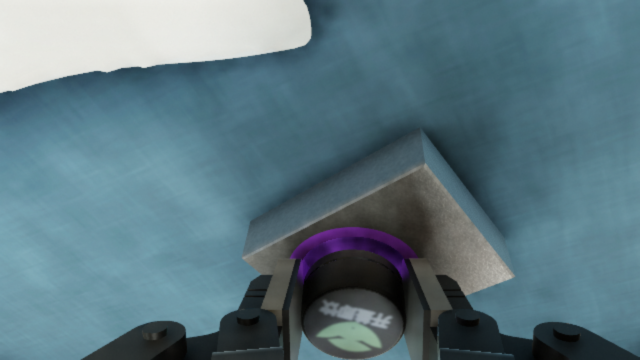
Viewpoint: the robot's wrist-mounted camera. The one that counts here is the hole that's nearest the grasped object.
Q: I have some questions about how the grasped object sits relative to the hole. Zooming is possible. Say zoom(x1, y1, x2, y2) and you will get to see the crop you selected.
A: zoom(260, 130, 490, 360)
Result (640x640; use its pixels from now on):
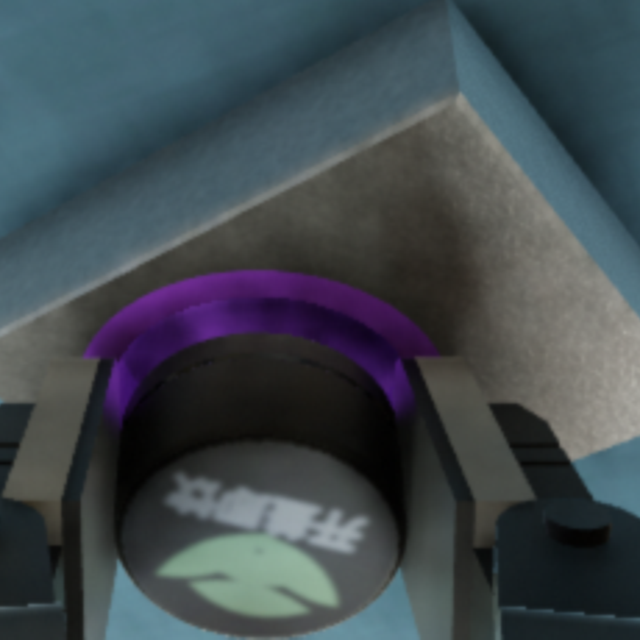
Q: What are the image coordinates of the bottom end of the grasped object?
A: (259, 439)
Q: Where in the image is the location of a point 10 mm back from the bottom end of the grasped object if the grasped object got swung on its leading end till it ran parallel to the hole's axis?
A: (257, 517)
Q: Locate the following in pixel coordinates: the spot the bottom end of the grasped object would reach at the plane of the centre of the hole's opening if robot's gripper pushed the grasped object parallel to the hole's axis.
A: (260, 403)
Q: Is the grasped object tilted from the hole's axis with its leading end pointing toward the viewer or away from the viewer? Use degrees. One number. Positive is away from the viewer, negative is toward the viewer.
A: 9
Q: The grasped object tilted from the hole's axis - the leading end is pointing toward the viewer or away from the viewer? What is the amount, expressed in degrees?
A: 9° away
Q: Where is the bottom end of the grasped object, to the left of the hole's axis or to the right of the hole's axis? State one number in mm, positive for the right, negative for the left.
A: -0.2
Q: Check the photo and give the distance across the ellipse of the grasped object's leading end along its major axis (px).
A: 276
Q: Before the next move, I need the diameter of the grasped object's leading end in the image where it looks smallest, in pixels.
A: 206
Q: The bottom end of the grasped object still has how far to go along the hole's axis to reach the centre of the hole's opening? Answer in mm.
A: 5.1 mm
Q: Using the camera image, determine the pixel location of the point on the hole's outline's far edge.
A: (260, 496)
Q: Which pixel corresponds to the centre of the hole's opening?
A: (262, 403)
